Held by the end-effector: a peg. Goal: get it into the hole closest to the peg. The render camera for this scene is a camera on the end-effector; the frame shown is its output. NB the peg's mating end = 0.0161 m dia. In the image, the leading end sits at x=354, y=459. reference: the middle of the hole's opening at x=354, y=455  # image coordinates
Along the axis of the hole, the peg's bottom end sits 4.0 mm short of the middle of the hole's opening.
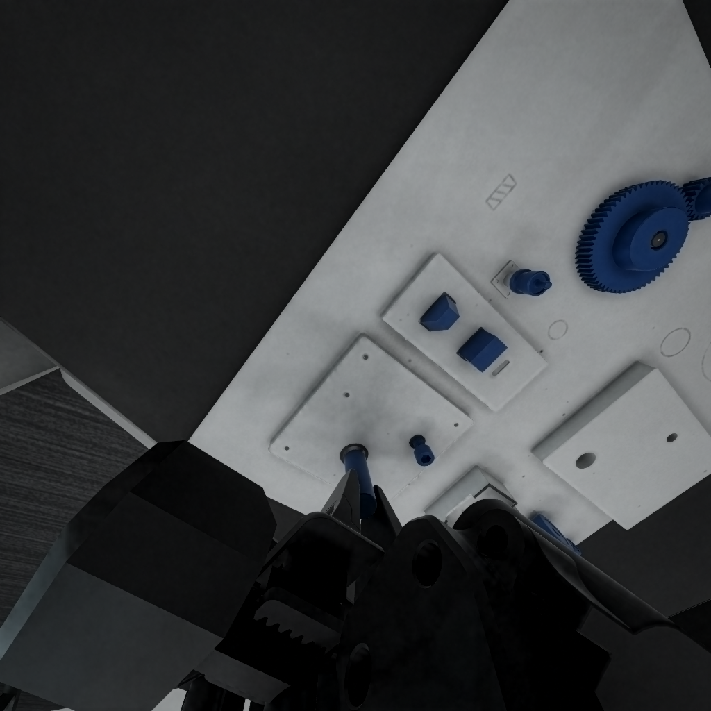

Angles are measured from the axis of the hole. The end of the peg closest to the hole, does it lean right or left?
It leans left.

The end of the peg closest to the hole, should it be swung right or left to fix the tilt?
It should be swung right.

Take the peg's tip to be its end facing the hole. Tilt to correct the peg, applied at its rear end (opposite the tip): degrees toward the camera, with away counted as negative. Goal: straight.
-13.2°

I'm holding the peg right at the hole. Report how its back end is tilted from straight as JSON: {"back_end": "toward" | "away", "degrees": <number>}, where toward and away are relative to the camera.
{"back_end": "toward", "degrees": 13.2}

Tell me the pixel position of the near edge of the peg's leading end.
x=353, y=449

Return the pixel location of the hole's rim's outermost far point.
x=355, y=464

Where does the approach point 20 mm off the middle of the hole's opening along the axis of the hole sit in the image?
x=356, y=476

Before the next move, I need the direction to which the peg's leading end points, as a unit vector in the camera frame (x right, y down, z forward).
[-0.09, -0.13, 0.99]

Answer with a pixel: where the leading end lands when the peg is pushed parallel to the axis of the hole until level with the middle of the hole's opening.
x=354, y=455
